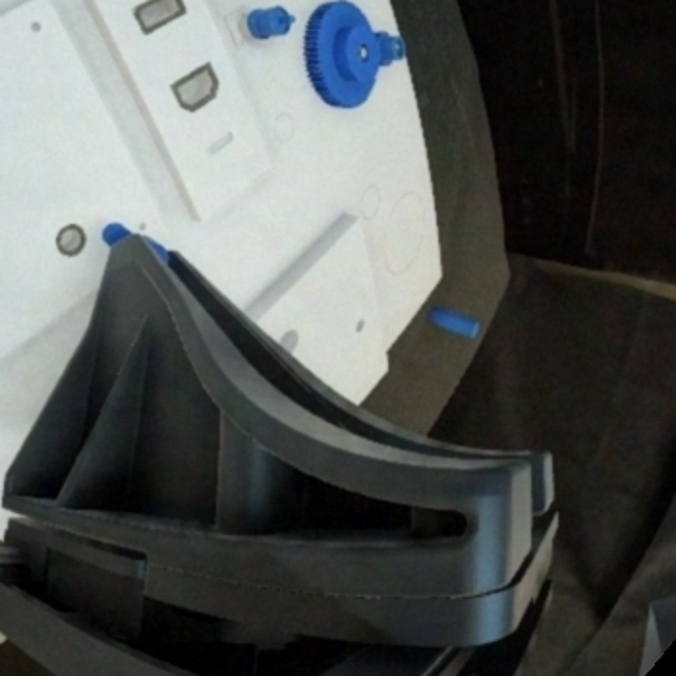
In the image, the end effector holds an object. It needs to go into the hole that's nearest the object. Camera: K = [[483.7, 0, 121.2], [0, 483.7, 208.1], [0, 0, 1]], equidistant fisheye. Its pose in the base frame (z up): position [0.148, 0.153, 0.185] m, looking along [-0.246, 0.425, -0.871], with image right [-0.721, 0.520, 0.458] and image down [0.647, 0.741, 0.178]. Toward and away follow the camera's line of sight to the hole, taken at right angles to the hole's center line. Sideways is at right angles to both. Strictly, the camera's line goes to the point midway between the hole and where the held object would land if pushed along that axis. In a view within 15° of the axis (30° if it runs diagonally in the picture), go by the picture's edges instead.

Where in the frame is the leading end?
(113, 233)

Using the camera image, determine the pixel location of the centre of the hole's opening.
(71, 240)

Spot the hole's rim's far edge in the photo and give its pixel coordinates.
(80, 245)

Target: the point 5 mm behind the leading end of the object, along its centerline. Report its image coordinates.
(118, 238)

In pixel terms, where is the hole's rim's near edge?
(62, 235)

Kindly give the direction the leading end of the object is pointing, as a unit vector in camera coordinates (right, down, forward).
[-0.40, -0.28, 0.88]

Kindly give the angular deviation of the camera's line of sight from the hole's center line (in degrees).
26

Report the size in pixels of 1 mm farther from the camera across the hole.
2.3

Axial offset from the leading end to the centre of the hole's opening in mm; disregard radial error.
26.5 mm

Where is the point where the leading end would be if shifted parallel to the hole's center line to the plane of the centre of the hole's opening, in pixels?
(82, 218)

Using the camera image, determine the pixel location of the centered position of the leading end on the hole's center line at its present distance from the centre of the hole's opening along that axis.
(99, 258)

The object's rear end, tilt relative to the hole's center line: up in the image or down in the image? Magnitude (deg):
Unclear from this view: somewhere between 3 degrees up and 27 degrees down. I'd look again from closer, or from another side.

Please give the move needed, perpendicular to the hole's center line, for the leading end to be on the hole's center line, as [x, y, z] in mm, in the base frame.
[9.0, 3.8, 0.0]

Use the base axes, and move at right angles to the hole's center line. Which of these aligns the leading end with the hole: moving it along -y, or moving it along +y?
+y

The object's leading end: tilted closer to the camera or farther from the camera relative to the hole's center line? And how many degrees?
Can't tell exactly from this view: probably between 26 degrees closer and 7 degrees farther. A closer look or another angle would help.

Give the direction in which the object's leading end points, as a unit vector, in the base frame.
[-0.11, -0.04, -0.99]

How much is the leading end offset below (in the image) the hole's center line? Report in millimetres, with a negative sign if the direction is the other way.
-9.8

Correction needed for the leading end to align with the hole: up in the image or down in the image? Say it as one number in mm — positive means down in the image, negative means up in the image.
9.8
